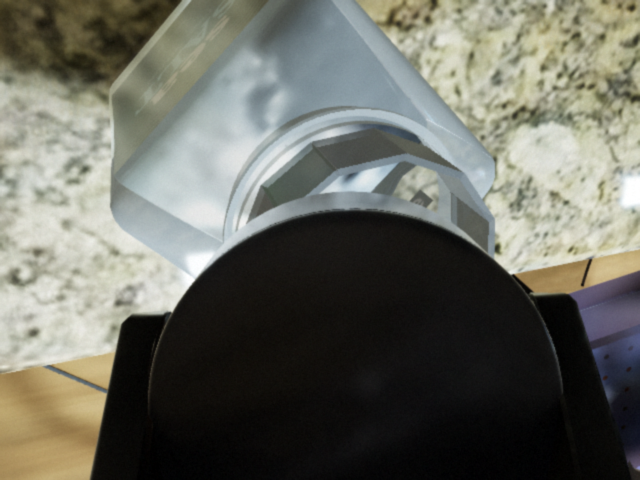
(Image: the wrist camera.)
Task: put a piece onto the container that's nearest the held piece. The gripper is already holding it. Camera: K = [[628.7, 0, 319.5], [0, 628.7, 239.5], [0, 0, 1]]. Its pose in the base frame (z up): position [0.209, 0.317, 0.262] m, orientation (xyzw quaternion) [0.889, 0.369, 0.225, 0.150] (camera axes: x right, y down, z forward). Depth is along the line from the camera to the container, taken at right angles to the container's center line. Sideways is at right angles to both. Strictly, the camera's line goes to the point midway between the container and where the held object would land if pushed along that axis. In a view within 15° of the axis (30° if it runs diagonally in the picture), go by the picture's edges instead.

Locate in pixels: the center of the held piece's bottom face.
(349, 362)

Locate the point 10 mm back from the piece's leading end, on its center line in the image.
(351, 389)

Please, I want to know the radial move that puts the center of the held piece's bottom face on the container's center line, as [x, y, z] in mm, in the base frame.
[6.9, 11.8, 0.0]

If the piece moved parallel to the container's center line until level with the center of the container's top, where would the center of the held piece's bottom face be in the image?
(314, 299)

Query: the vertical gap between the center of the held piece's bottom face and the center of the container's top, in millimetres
20

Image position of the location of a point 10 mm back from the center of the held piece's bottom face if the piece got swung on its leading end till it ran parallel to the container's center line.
(371, 403)

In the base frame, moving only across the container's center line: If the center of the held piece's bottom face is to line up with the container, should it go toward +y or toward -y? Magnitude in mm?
12 mm +y

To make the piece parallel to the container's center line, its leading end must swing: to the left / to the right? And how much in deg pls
6.7 degrees left

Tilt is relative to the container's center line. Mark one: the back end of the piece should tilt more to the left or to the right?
right

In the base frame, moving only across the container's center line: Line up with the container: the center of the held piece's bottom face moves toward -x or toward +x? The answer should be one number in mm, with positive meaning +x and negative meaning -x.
7

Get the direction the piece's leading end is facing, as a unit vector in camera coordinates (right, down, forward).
[0.01, -0.19, 0.98]

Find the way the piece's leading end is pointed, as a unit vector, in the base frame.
[0.40, 0.04, -0.92]

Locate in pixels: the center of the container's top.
(381, 277)

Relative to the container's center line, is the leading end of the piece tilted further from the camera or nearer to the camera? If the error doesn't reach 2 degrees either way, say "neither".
Further

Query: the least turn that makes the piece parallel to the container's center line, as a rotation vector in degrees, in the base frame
[-2, 24, 0]
